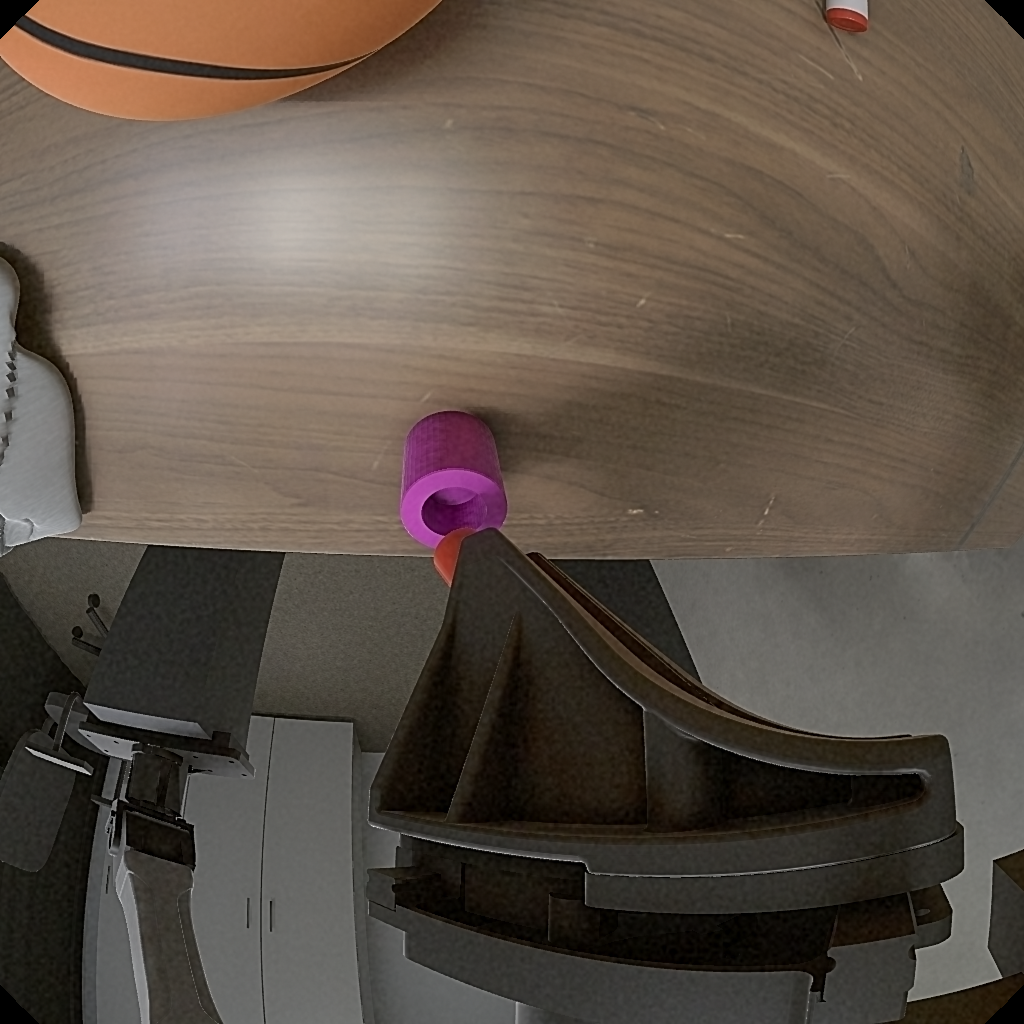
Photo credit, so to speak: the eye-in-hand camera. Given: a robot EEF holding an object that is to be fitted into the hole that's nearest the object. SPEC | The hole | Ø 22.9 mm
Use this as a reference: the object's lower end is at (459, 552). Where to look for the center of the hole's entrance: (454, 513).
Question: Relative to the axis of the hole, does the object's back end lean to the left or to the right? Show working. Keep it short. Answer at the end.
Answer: Leading end at (459, 552)
10 mm back along its center line: (473, 568)
If it were straight, that would be at (461, 575)
The difference has a component of 12.0 px to the right
At about 3.29 px/mm, that's 12.0 / 3.29 = 3.6 mm
Its back end leans asin(3.6 / 10) = 21° that way, so its leading end points to the left
So: Right
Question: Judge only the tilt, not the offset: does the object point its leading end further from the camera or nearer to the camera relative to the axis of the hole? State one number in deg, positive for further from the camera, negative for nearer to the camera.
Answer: +11
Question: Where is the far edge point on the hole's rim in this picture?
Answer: (456, 536)
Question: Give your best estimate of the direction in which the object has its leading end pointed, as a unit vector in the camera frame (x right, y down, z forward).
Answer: [-0.49, -0.44, 0.75]
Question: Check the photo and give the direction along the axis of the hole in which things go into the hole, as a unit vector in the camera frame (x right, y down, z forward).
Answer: [-0.14, -0.65, 0.74]
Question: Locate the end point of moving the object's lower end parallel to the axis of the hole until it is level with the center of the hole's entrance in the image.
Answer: (456, 513)
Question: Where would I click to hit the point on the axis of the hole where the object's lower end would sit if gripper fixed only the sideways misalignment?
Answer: (457, 552)
